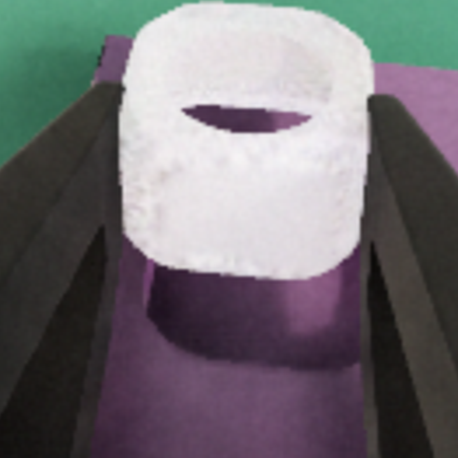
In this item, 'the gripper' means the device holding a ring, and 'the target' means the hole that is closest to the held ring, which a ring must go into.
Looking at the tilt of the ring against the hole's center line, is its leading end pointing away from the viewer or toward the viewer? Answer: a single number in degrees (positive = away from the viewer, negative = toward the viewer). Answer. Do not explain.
0

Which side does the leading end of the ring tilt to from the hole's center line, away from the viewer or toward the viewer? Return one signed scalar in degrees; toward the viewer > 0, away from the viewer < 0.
0

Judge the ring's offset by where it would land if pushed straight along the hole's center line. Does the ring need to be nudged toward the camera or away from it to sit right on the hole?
Away from it

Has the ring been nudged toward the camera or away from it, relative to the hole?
Toward it

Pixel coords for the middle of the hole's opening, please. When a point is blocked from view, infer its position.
[269, 258]

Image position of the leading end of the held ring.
[243, 180]

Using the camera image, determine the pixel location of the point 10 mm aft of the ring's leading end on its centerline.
[246, 113]

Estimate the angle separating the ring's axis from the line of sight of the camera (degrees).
44°

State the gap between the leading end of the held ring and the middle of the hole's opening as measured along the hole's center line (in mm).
14 mm

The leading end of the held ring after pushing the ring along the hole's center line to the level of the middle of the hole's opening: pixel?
[236, 264]

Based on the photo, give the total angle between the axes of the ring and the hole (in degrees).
2°
